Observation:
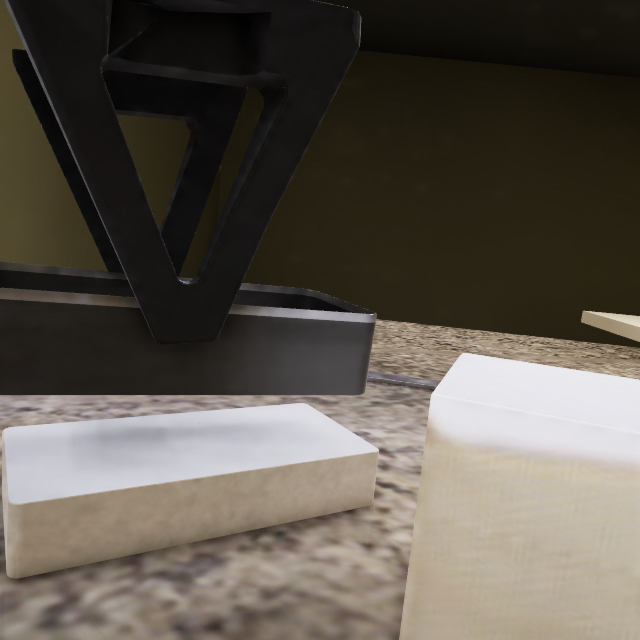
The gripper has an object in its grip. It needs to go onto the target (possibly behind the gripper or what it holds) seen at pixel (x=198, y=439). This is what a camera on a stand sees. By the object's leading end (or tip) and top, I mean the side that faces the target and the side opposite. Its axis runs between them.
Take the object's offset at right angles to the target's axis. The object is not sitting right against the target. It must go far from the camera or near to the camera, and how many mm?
Far from the camera, by 1.3 mm.

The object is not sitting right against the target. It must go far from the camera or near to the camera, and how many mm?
Far from the camera, by 1.3 mm.

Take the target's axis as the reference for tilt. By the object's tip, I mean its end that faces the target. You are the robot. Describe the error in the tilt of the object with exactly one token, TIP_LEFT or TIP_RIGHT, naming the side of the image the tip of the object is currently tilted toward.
TIP_LEFT

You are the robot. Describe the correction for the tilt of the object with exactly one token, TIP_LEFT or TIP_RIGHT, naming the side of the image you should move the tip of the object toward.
TIP_RIGHT

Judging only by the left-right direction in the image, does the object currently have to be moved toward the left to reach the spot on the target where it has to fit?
No
